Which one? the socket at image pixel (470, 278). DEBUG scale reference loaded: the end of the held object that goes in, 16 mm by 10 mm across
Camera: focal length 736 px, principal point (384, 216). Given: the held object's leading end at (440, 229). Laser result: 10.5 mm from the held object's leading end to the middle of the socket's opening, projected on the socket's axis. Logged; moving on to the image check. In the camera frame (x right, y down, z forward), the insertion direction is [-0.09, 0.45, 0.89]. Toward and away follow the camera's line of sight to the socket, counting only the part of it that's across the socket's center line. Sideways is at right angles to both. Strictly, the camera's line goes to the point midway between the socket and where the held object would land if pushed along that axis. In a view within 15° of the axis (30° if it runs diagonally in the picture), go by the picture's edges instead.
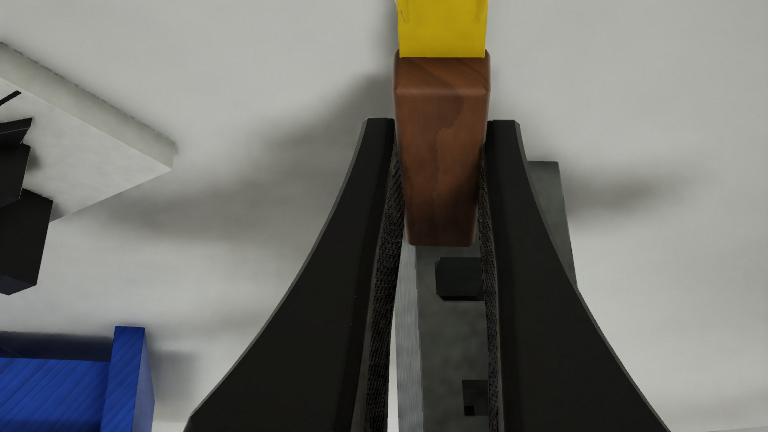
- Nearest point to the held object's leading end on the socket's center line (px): (479, 261)
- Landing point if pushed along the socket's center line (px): (434, 247)

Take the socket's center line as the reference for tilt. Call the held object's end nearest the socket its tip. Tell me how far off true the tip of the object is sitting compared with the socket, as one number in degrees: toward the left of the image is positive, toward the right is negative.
-8°

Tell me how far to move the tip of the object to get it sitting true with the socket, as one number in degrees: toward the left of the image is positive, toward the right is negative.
8°

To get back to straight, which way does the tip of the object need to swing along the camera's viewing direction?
Toward the camera

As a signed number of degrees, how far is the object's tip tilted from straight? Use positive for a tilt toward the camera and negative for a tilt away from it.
-4°
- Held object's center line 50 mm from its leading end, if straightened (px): (484, 106)
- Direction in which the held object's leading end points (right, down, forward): [0.07, 0.44, 0.89]

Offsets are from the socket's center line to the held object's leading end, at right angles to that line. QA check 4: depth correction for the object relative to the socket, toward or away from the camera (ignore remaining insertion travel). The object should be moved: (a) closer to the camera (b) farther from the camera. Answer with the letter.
a

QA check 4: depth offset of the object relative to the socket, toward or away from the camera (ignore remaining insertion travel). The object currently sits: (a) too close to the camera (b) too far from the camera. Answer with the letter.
b

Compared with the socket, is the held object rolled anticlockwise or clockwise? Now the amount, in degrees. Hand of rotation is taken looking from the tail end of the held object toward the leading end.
Clockwise, 5°
